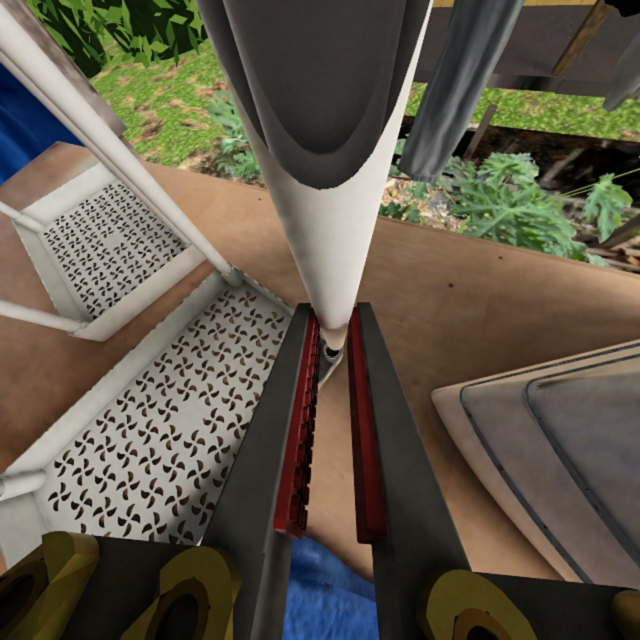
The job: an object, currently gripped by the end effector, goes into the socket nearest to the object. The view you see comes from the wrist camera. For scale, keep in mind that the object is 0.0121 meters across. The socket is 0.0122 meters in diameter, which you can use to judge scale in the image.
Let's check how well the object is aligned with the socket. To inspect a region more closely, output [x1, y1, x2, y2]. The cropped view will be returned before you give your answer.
[270, 280, 370, 380]
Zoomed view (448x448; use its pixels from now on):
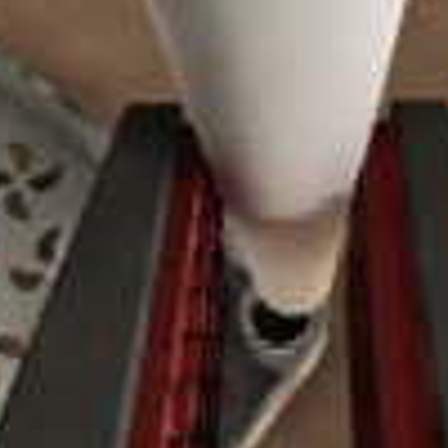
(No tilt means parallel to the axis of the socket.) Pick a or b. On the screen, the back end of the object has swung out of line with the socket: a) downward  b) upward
a
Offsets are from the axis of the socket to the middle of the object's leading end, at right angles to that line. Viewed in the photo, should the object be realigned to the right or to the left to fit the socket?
Left
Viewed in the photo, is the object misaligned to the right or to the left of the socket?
Right
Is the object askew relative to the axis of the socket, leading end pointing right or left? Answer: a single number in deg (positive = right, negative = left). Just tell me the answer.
-1
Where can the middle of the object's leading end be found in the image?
x=293, y=277
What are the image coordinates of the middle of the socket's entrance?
x=278, y=312
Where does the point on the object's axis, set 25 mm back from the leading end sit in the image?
x=291, y=252
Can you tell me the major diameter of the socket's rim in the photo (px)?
63
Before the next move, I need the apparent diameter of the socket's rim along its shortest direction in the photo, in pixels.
61
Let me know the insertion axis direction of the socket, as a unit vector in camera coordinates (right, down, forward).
[0.11, 0.35, 0.93]
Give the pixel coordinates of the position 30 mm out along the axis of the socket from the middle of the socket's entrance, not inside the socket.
x=269, y=273
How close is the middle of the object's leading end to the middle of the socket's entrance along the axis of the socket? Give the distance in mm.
Hard to tell from nearly end-on: about 27 to 46 mm. A look from the side would help.
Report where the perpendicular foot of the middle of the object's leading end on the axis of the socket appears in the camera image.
x=267, y=267
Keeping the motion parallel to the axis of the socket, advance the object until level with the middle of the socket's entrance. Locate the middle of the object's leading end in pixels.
x=298, y=320
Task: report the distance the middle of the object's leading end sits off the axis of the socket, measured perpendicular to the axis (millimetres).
4.4
